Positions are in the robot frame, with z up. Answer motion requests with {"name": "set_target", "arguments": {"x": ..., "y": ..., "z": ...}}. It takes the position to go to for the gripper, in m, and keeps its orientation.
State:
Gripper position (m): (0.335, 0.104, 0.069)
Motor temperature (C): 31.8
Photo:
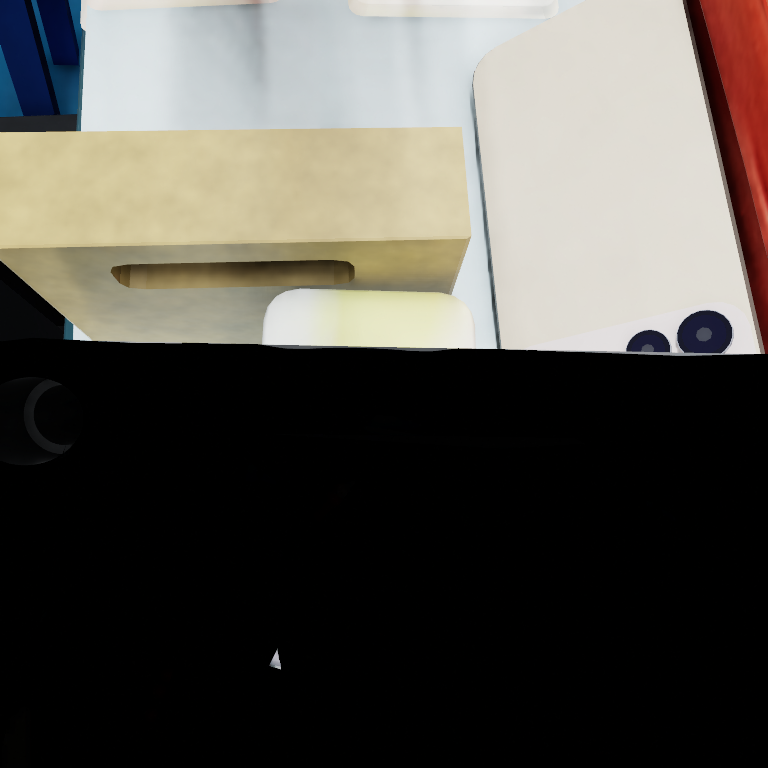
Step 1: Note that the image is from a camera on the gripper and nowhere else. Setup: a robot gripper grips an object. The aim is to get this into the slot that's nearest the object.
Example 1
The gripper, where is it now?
(0.335, 0.104, 0.069)
